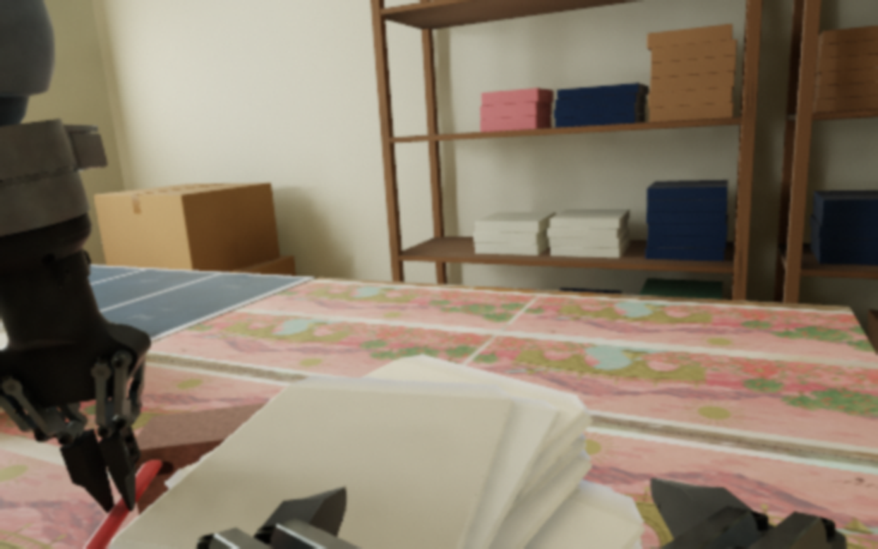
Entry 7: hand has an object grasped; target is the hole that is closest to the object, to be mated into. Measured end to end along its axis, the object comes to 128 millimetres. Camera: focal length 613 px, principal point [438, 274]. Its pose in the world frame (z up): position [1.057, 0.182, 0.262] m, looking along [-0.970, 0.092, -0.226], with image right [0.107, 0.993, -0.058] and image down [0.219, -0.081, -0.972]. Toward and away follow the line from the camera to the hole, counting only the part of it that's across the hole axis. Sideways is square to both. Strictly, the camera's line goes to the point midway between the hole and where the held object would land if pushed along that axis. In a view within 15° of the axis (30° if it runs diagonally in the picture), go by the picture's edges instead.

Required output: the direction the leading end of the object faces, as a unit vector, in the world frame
[-1.00, 0.01, -0.01]
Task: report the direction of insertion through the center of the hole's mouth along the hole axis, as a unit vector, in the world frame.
[-1.00, 0.00, 0.00]
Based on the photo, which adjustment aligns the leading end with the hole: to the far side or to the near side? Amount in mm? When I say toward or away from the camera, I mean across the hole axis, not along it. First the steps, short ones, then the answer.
Leading end at [154, 461], hole at [160, 468]
Gap along the axis ≈ 10.4 mm
Pushed straight in, it lands at [159, 454]
Its miss has a component of 11.6 px to the near side
Scale that way ≈ 1.17 px/mm
Offset = 11.6 / 1.17 = 9.9 mm
Final answer: 9.9 mm to the far side
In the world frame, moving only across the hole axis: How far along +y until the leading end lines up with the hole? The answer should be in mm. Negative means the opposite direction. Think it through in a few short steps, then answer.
Move right ≈ 6.7 mm, along [0.00, 0.79, -0.61]
Move to the far side ≈ 9.9 mm, along [0.00, -0.61, -0.79]
y: 6.7 × 0.79 + 9.9 × -0.61 = -0.7 mm
Final answer: -0.7
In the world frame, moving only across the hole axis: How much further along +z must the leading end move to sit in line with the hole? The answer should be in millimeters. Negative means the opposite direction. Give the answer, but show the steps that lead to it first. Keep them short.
Move right ≈ 6.7 mm, along [0.00, 0.79, -0.61]
Move to the far side ≈ 9.9 mm, along [0.00, -0.61, -0.79]
z: 6.7 × -0.61 + 9.9 × -0.79 = -11.9 mm
Final answer: -11.9
